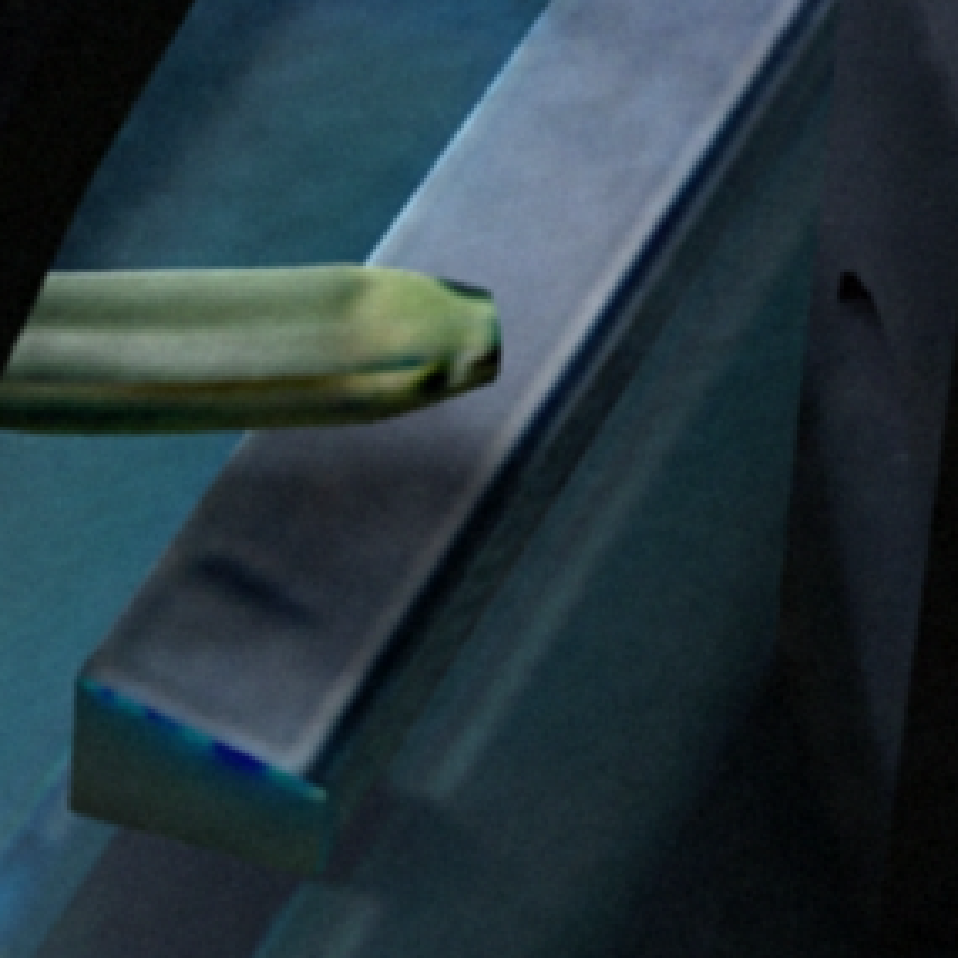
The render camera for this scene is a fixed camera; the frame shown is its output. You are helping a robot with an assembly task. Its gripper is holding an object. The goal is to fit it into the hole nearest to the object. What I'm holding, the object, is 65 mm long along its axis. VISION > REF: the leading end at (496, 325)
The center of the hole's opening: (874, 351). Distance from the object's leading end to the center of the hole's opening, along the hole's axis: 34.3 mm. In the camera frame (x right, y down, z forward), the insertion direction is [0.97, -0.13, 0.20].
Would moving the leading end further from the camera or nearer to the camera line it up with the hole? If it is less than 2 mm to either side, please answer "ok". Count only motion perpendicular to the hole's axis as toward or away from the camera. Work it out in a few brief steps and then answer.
Leading end at (496, 325), hole at (874, 351)
Gap along the axis ≈ 34.3 mm
Pushed straight in, it lands at (866, 281)
Its miss has a component of 0.7 px nearer to the camera
Scale that way ≈ 2.68 px/mm
Offset = 0.7 / 2.68 = 0.3 mm
So: ok

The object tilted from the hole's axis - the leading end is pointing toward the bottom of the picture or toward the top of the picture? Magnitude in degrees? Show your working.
Leading end at (496, 325)
30 mm back along its center line: (161, 340)
If it were straight, that would be at (162, 366)
The difference has a component of 25.1 px toward the top of the picture
At about 11.4 px/mm, that's 25.1 / 11.4 = 2.2 mm
Its back end leans asin(2.2 / 30) = 4° that way, so its leading end points toward the bottom of the picture
So: Down, 4°

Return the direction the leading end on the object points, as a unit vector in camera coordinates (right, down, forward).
[0.97, -0.06, 0.24]

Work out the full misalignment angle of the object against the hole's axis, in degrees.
5°
